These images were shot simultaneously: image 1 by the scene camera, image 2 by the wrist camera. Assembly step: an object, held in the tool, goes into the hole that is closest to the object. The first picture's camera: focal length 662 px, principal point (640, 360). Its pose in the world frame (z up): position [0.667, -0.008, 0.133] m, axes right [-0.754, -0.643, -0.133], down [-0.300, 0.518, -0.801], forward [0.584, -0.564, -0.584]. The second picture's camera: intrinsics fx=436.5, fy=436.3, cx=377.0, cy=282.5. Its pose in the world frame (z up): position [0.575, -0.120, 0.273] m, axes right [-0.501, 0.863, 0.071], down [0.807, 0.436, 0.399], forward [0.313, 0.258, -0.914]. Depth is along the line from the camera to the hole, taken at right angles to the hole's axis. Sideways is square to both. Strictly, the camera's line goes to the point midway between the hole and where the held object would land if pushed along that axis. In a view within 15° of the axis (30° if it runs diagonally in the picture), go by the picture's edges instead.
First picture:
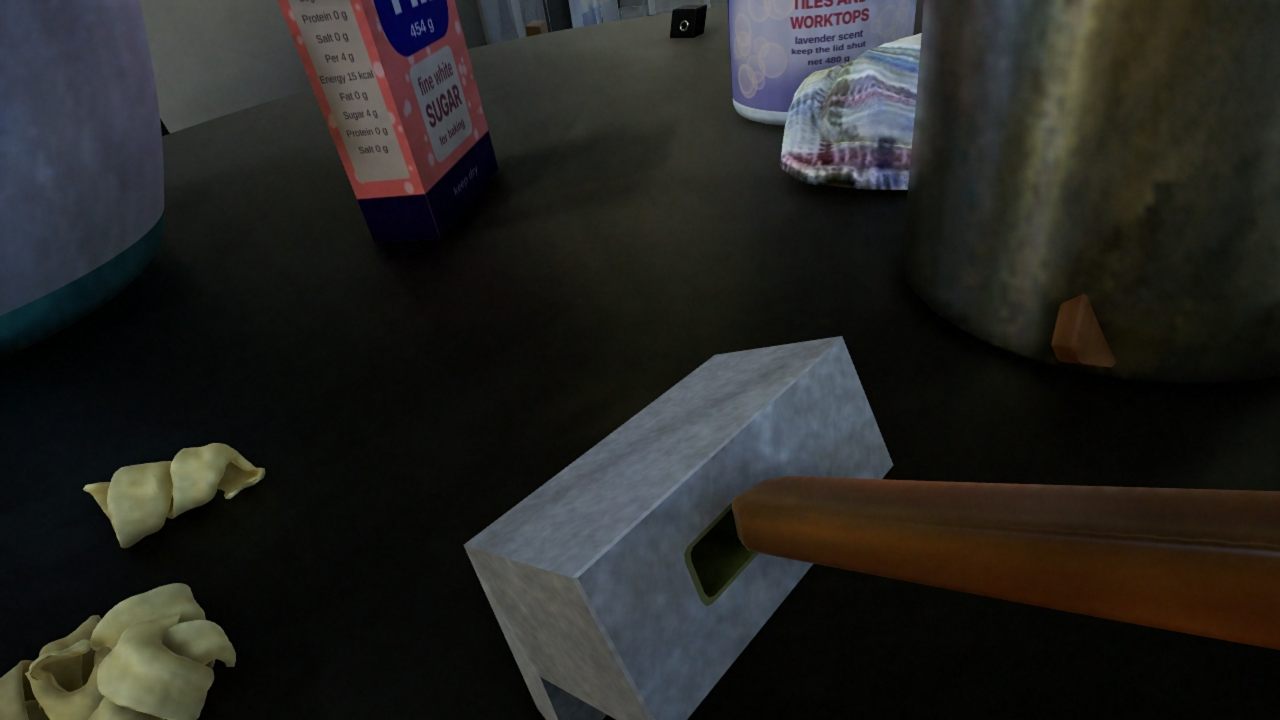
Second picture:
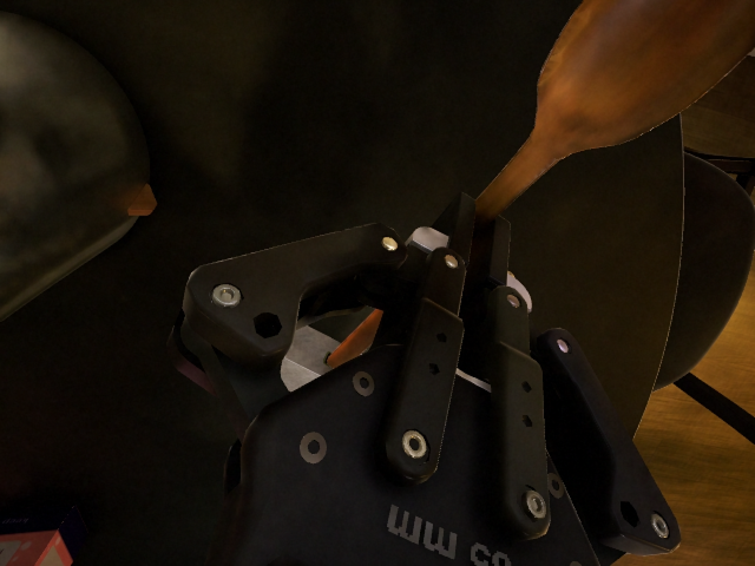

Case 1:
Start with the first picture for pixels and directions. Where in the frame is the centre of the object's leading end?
(749, 509)

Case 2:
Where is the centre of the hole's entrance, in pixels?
(725, 548)

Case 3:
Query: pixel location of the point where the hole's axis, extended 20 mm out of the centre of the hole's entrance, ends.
(846, 569)

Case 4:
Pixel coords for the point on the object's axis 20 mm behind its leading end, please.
(885, 526)

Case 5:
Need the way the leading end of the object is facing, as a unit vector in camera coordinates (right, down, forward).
[-0.62, 0.08, 0.78]

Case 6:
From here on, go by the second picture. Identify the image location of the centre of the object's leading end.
(334, 364)

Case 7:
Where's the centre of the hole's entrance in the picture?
(335, 362)

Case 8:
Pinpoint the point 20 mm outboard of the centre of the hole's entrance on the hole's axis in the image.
(350, 347)

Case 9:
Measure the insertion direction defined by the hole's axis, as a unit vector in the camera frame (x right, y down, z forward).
[-0.48, 0.54, 0.70]

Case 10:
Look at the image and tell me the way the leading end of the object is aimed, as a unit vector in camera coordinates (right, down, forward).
[-0.48, 0.55, 0.68]

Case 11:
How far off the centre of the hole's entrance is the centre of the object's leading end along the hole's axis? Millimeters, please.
6 mm

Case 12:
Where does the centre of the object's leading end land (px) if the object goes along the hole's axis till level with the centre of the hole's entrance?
(330, 369)

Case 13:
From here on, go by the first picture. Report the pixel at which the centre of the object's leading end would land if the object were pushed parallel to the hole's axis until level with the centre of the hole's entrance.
(717, 506)

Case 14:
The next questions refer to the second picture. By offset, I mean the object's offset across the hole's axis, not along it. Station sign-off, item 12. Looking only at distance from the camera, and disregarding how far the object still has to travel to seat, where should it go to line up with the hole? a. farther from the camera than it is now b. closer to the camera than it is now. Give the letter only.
a

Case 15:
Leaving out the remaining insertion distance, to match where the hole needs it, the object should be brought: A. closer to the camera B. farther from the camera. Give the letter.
B

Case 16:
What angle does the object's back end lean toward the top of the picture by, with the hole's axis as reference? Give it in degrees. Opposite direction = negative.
1

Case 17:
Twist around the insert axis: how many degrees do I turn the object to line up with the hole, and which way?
12°, counterclockwise

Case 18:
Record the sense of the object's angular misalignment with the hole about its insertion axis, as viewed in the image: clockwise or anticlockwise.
clockwise

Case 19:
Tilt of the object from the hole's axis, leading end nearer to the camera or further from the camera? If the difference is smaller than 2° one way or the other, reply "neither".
neither

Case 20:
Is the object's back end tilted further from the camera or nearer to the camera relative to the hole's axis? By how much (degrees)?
Further, 1°

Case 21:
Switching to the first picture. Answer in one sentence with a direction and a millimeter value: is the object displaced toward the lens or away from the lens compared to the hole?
It is displaced 3 mm toward the lens.

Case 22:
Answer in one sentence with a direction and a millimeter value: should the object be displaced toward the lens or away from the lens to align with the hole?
It should be displaced 3 mm away from the lens.
